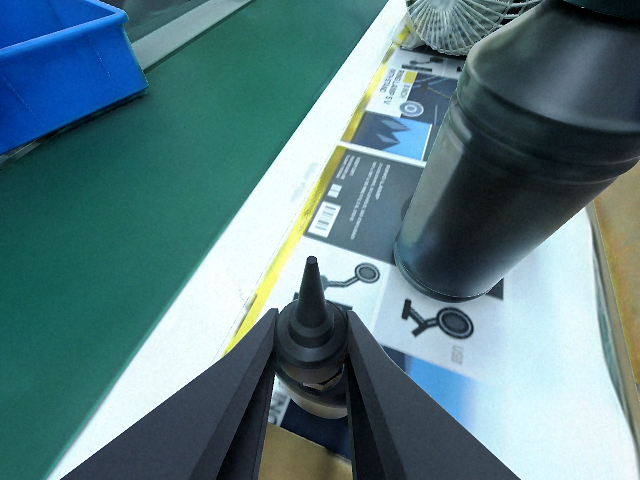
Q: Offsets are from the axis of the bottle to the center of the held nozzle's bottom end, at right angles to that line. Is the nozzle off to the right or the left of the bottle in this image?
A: The left
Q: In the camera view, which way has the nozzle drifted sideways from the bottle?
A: To the left
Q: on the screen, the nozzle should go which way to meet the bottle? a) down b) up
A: a
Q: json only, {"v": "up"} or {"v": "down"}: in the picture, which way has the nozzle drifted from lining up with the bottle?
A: {"v": "up"}
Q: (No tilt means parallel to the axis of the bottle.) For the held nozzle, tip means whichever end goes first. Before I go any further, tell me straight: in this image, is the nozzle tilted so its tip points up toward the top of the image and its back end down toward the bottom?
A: No
